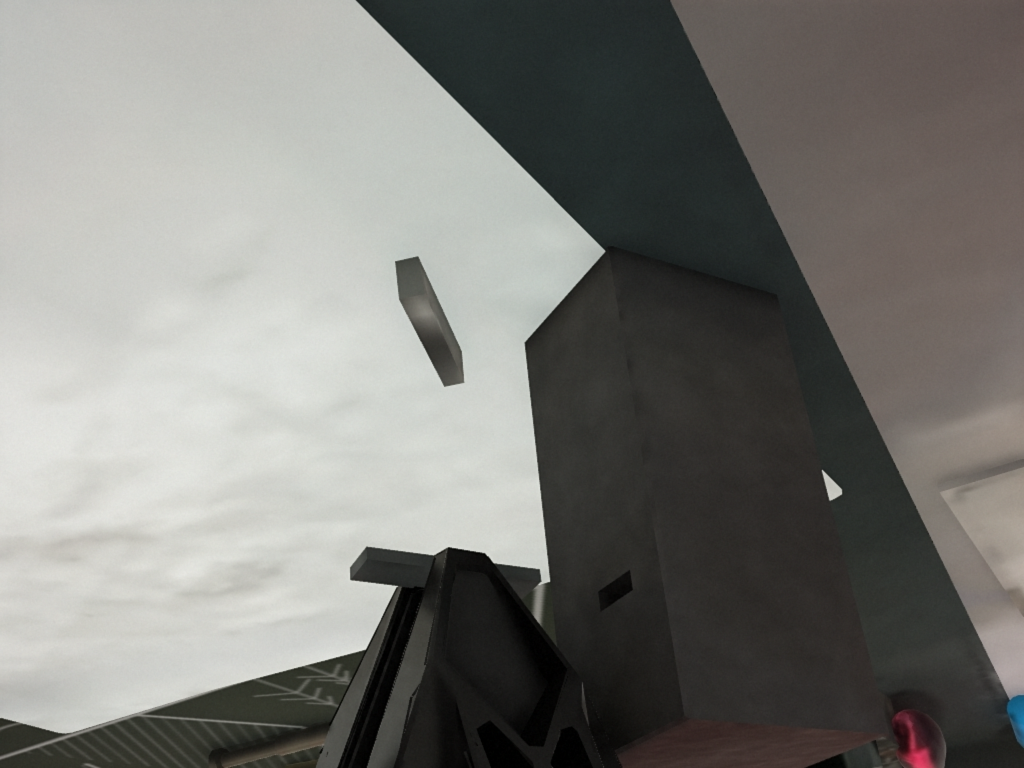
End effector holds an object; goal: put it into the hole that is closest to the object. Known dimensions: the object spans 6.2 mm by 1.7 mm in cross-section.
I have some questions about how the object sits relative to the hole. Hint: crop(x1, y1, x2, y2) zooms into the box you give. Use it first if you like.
crop(280, 328, 720, 768)
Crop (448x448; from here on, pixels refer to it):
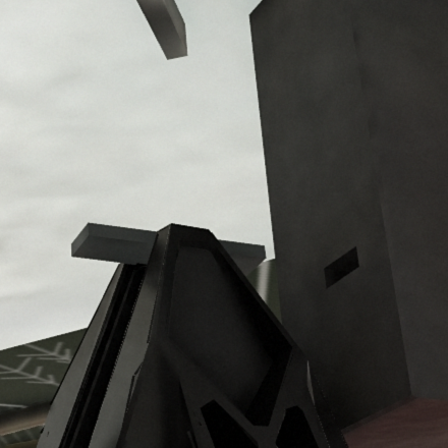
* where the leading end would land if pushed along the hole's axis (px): [295, 267]
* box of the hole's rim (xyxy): [323, 245, 359, 289]
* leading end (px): [255, 262]
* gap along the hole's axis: 5.7 mm
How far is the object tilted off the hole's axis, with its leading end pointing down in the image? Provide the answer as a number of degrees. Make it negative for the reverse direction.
-0.5
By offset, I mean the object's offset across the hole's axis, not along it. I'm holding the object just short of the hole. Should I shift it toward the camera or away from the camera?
I should shift it toward the camera.
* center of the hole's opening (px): [341, 267]
